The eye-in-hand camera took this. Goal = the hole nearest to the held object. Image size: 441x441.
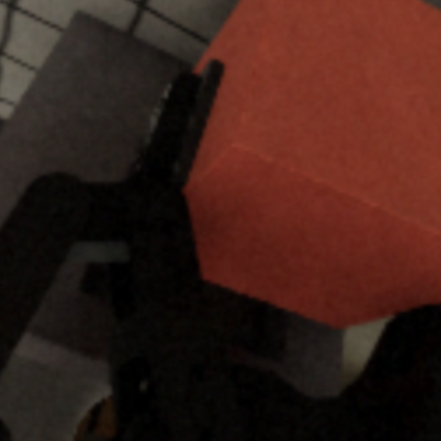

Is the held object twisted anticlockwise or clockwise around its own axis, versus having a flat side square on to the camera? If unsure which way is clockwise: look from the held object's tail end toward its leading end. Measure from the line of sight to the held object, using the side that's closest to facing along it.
anticlockwise
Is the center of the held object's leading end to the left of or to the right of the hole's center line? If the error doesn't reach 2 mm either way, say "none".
right
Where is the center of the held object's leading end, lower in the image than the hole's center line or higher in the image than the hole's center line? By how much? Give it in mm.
4.2 mm higher
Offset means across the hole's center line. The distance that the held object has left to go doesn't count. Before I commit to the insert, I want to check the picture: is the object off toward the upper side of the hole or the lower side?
It's off toward the upper side in the picture.
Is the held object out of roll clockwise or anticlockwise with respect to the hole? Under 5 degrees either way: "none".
none
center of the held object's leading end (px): [261, 188]
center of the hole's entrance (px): [214, 224]
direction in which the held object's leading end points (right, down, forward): [-0.44, 0.50, 0.75]
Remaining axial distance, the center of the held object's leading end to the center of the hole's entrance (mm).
Can't tell exactly from this far: roughly 13 to 33 mm. A closer look would help.
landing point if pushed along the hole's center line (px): [228, 215]
